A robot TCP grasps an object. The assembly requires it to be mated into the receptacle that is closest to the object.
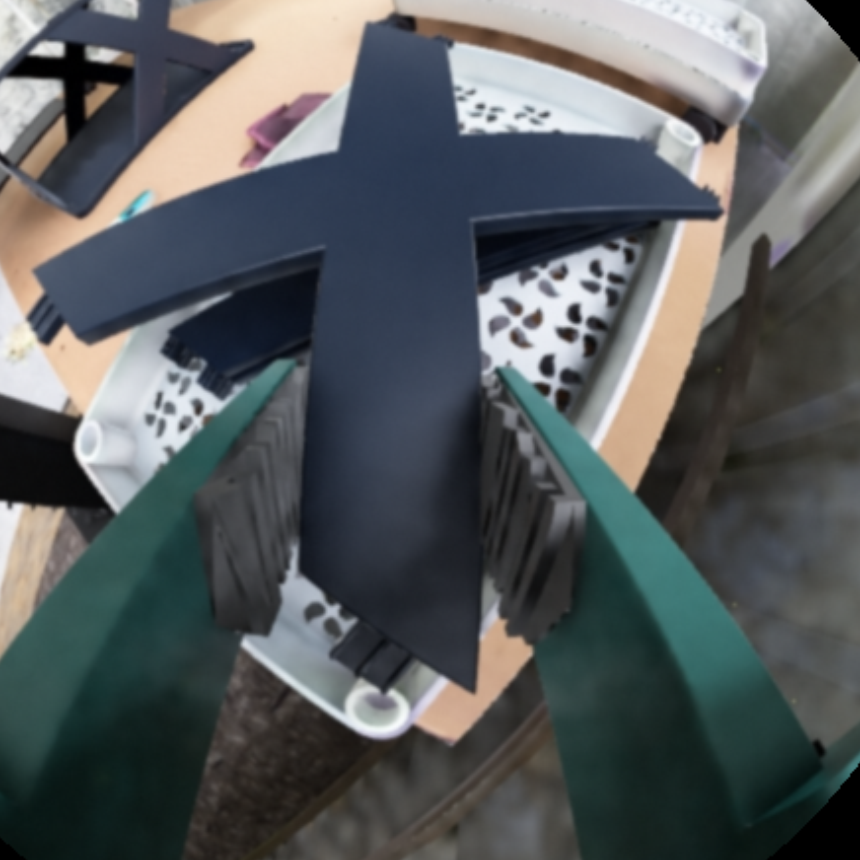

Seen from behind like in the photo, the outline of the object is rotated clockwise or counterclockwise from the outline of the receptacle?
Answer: clockwise
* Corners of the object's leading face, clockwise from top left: (25, 304), (379, 28), (717, 210), (438, 715)
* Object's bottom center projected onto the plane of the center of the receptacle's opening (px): (416, 274)
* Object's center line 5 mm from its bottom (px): (399, 186)
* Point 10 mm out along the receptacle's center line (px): (400, 217)
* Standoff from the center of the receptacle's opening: 36 mm
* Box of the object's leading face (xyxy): [25, 28, 717, 715]
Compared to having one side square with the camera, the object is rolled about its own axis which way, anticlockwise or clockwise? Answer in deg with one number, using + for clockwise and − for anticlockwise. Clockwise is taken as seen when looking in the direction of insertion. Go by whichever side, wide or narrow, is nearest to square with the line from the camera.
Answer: 36
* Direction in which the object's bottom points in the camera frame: [-0.03, 0.23, 0.97]
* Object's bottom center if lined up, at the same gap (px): (385, 159)
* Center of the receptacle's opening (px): (405, 235)
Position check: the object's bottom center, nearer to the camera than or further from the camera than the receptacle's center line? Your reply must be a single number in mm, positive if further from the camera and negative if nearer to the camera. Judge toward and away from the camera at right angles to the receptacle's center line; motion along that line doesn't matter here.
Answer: -17
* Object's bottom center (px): (398, 200)
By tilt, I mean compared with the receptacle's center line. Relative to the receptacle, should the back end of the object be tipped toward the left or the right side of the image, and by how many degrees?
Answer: Toward the left side, 11 degrees
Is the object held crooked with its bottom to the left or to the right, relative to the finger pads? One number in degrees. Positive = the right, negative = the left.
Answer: -1
